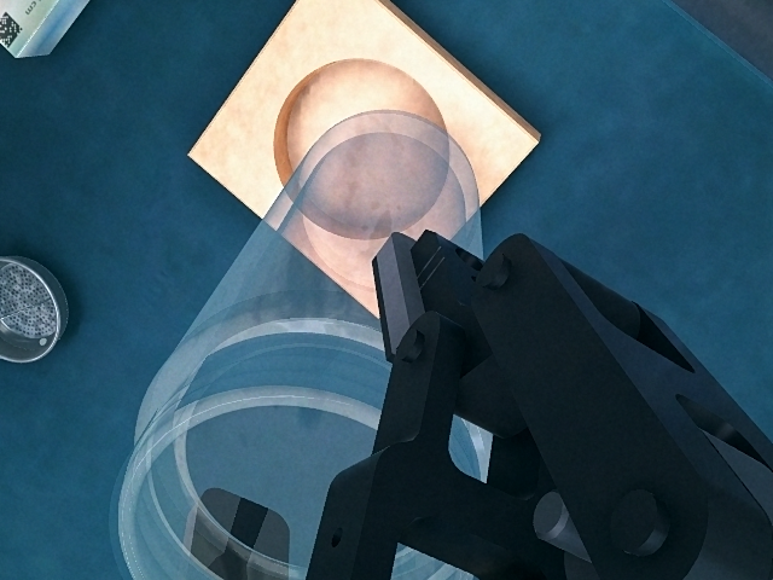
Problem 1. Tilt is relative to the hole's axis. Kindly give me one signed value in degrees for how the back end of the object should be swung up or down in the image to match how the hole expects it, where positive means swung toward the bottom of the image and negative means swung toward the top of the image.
-4°
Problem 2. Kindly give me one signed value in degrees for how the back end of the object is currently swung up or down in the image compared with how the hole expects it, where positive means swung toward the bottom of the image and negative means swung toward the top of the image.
+4°
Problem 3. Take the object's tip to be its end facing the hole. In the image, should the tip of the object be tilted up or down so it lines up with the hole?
down
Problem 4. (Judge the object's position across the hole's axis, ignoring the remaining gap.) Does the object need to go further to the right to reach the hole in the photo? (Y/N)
N
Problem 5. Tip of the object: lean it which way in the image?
Right
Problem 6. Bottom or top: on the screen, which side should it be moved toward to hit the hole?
top
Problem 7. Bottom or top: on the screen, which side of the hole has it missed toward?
bottom
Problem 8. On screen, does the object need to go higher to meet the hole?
Yes
